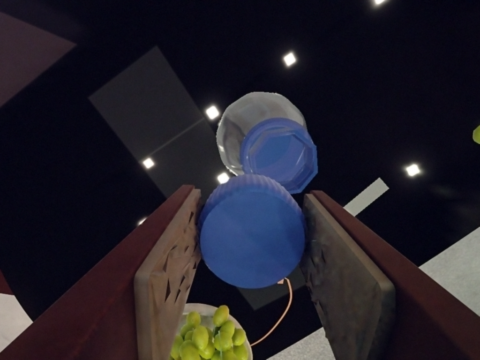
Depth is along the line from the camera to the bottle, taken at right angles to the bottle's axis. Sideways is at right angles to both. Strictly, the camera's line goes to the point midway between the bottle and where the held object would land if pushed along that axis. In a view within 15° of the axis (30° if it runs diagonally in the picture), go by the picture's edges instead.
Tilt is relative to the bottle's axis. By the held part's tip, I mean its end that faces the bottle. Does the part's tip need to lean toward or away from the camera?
It needs to lean toward the camera.

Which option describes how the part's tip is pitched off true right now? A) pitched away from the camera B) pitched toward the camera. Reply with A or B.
A

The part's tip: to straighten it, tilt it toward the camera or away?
Toward, by 5°.

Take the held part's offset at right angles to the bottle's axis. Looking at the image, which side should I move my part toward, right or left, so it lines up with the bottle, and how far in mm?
Right, 18.0 mm

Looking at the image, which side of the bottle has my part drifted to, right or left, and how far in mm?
Left, 18.0 mm

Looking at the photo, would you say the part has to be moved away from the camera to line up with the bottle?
No

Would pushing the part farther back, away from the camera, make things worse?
Yes

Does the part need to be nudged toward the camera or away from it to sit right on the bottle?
Toward it
